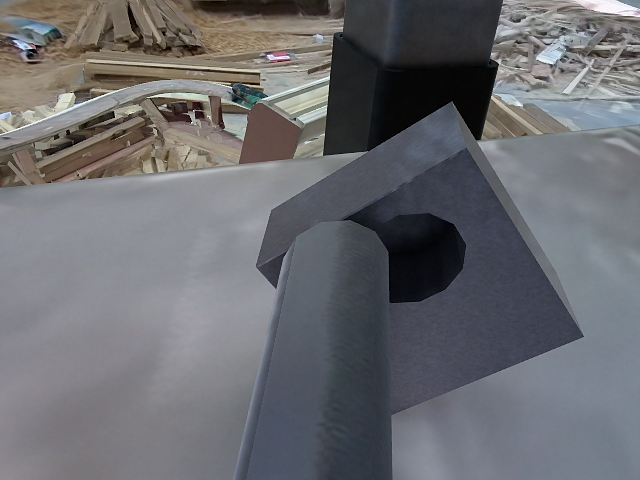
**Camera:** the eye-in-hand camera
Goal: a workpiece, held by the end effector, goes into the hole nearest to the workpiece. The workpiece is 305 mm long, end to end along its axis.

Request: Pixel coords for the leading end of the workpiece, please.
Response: (335, 265)
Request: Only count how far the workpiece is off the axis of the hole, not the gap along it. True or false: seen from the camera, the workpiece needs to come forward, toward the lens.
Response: False
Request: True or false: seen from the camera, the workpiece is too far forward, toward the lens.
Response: True
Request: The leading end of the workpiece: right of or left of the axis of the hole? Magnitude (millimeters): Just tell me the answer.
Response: left, 25.5 mm
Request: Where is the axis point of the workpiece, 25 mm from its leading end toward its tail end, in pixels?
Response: (331, 310)
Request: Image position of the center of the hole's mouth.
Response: (409, 260)
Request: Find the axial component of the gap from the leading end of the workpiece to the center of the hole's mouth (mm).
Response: 7.4 mm
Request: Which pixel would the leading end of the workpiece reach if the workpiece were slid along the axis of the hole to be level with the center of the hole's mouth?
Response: (336, 253)
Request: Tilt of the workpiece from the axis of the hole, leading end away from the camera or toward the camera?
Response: away
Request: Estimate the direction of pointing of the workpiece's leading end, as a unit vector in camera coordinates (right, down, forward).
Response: [0.07, -0.51, 0.85]
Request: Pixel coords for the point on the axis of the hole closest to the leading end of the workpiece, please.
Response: (410, 272)
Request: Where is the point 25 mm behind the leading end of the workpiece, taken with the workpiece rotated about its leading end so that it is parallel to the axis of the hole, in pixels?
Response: (331, 313)
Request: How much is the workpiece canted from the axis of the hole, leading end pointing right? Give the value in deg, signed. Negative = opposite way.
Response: 0
